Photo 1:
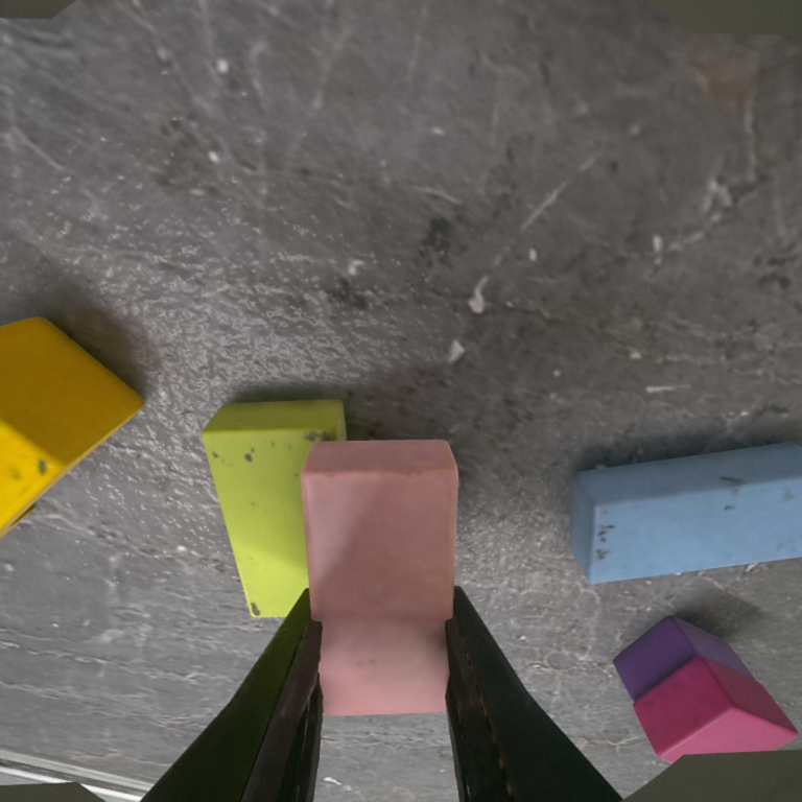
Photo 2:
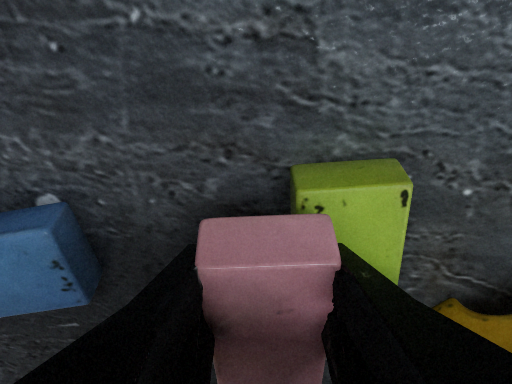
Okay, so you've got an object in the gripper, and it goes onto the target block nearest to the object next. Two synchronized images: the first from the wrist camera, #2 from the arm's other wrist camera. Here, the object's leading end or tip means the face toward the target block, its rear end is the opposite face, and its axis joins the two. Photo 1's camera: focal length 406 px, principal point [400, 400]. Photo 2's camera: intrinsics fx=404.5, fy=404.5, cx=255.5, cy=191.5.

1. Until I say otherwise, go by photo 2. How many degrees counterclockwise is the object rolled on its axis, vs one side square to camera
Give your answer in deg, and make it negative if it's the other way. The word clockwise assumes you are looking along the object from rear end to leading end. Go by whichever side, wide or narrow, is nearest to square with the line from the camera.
-1
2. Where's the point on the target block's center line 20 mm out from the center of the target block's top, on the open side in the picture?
[366, 335]
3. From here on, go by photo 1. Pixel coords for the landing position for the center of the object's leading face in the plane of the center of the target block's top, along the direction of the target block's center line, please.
[383, 537]
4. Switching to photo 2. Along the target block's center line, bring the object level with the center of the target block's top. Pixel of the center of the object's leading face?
[265, 278]
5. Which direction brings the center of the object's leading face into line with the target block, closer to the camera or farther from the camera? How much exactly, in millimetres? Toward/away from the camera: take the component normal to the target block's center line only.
5 mm farther
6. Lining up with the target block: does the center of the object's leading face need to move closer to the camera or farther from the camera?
farther
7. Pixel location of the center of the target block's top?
[349, 277]
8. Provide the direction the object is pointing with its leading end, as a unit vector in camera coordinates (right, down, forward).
[-0.03, -0.64, 0.77]
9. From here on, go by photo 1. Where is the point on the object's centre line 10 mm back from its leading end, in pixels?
[382, 587]
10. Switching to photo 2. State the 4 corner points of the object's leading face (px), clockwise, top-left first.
[199, 216], [330, 210], [314, 349], [222, 353]
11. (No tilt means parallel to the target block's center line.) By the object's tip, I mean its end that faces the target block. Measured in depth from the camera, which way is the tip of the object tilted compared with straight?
Toward the camera
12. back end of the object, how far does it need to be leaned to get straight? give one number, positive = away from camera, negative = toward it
-9°
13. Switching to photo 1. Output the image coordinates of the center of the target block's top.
[287, 536]
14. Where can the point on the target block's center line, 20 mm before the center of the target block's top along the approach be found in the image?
[265, 607]
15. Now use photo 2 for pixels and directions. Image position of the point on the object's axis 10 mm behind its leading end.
[268, 327]
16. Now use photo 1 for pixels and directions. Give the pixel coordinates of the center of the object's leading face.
[382, 557]
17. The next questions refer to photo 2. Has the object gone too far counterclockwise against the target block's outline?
No
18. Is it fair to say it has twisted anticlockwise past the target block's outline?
No
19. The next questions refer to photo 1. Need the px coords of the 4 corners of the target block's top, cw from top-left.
[196, 432], [335, 426], [357, 615], [249, 621]
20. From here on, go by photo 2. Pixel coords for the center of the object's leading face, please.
[266, 294]
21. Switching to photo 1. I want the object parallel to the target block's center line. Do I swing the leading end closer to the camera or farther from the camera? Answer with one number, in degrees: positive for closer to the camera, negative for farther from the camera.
8
